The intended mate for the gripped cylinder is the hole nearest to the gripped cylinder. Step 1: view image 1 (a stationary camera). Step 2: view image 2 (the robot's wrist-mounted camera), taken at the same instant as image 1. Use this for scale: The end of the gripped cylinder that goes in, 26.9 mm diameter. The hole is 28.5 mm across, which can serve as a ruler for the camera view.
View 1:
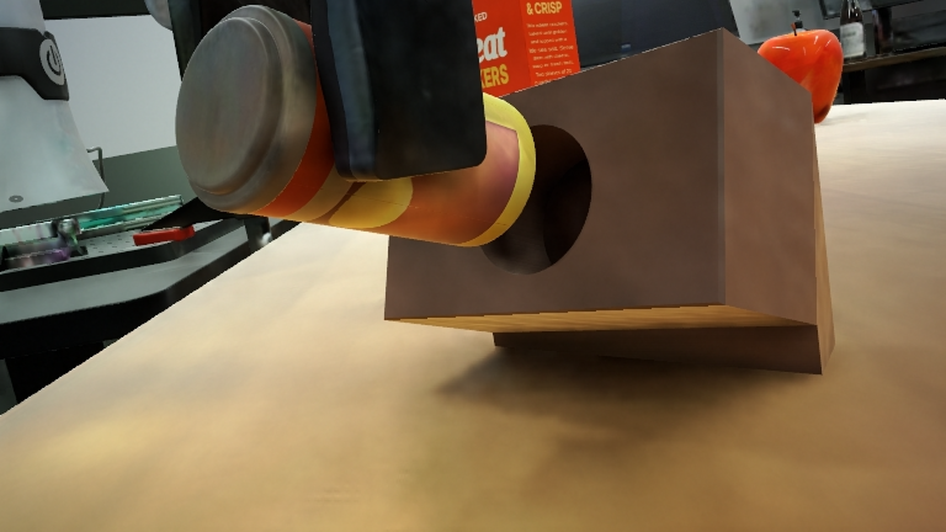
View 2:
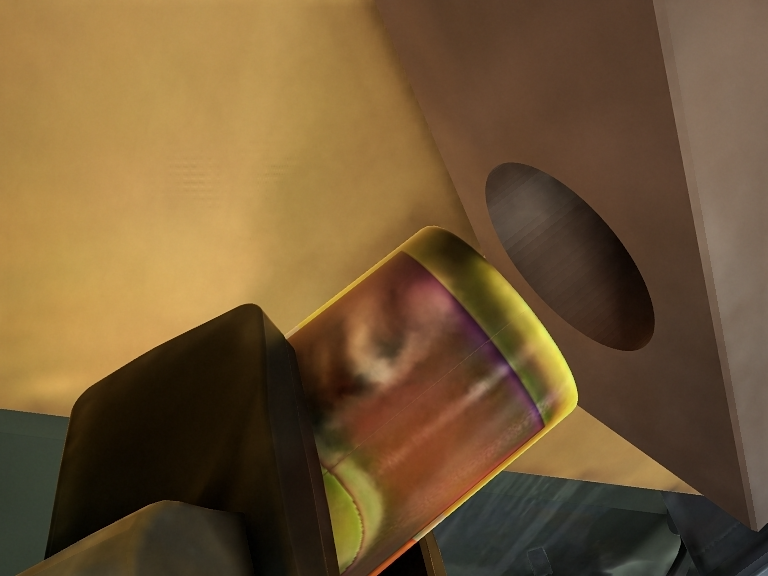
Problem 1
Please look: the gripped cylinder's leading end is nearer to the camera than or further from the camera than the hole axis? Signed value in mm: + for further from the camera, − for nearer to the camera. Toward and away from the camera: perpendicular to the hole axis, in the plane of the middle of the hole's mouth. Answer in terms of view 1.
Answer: 3
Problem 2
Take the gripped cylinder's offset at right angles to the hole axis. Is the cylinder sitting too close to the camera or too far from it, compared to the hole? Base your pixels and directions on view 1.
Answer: Too far
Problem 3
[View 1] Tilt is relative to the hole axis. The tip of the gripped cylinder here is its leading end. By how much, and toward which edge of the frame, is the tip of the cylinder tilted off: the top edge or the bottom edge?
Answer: 2° toward the top edge
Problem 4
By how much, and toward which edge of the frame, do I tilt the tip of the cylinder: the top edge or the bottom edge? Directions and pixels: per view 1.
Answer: 2° toward the bottom edge
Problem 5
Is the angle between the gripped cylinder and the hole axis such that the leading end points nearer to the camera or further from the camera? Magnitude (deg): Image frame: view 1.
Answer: 4° further
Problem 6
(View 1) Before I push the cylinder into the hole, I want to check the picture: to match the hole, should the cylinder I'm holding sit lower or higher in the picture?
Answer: lower
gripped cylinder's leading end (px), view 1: [477, 172]
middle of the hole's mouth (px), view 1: [528, 199]
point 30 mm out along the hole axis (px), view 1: [405, 162]
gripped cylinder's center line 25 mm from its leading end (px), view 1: [370, 144]
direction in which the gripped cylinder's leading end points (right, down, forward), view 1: [0.66, 0.08, 0.75]
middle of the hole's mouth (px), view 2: [562, 259]
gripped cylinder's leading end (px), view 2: [499, 314]
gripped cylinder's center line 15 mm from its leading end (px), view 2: [398, 395]
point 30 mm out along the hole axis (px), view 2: [372, 411]
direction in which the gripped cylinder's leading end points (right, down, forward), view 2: [0.78, -0.61, 0.11]
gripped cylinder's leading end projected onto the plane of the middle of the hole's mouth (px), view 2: [573, 255]
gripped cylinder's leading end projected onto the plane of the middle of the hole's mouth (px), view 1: [521, 186]
